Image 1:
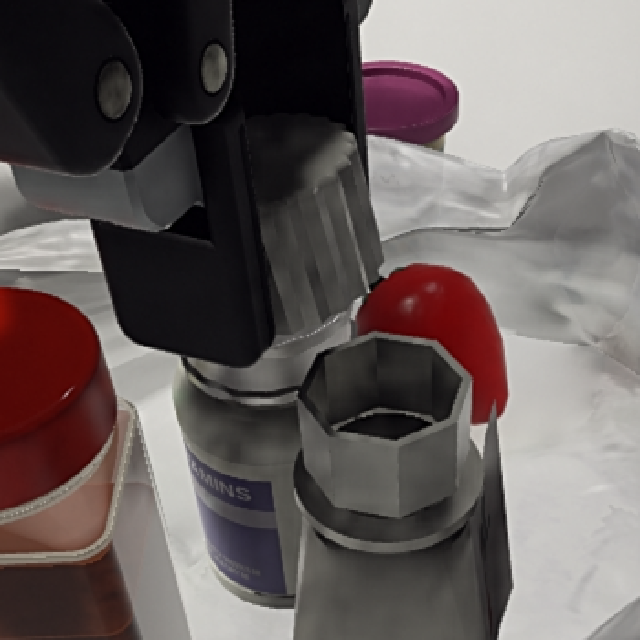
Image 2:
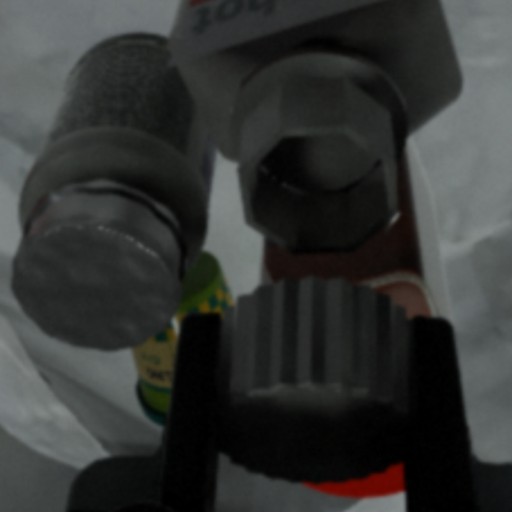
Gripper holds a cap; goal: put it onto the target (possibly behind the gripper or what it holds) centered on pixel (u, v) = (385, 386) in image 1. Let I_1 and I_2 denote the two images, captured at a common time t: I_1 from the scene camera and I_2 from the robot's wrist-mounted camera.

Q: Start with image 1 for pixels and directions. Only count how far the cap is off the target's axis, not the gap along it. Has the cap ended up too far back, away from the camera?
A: Yes

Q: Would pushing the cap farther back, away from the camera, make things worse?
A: Yes

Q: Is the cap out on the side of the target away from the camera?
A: Yes

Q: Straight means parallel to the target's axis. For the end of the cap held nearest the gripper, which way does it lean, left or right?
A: left

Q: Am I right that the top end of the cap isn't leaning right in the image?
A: Yes

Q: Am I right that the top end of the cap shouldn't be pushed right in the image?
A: No

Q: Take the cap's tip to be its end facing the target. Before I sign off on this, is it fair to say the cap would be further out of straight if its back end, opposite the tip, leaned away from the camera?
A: Yes

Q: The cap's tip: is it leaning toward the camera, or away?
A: toward

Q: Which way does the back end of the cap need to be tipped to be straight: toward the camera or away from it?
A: The back end needs to be tipped toward the camera.

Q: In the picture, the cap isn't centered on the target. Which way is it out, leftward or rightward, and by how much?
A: Leftward, 15 mm

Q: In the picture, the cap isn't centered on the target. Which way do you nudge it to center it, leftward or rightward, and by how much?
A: Rightward, 15 mm
